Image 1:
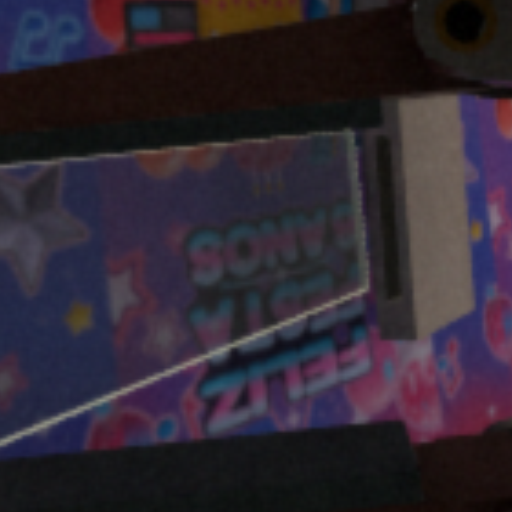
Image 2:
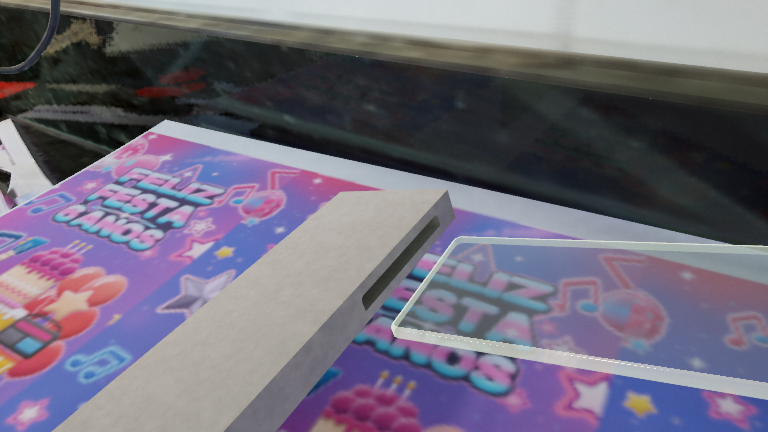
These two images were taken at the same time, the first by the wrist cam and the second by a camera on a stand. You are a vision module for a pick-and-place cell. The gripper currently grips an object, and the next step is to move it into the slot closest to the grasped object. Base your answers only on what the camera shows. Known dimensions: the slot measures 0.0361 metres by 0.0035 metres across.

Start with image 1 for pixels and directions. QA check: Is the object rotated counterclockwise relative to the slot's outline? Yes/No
Yes
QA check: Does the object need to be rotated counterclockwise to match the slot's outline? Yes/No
No
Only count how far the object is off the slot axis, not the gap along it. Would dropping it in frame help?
Yes
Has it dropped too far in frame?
No
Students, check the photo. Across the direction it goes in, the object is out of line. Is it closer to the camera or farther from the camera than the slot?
Farther
